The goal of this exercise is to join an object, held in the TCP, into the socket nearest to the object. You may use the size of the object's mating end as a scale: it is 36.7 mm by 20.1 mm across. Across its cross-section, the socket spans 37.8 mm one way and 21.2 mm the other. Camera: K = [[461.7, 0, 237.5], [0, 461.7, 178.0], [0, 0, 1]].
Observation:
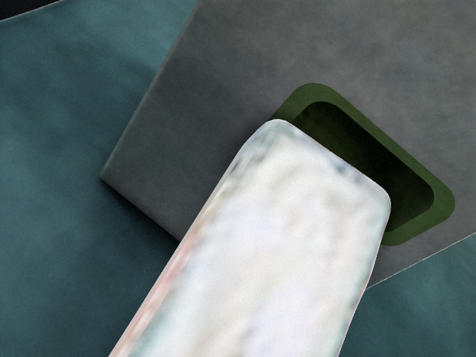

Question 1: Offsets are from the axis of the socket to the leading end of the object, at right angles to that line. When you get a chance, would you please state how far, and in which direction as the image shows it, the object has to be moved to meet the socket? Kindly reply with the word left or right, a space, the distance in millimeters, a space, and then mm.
right 7 mm

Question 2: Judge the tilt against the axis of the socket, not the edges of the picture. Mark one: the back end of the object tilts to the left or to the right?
left

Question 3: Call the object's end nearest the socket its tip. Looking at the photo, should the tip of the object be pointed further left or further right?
It should be pointed further left.

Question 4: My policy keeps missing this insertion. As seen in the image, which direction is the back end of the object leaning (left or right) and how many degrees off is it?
Left, 2 degrees

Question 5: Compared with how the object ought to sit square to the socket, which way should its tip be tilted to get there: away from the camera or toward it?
Away from the camera

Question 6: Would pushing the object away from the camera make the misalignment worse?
No
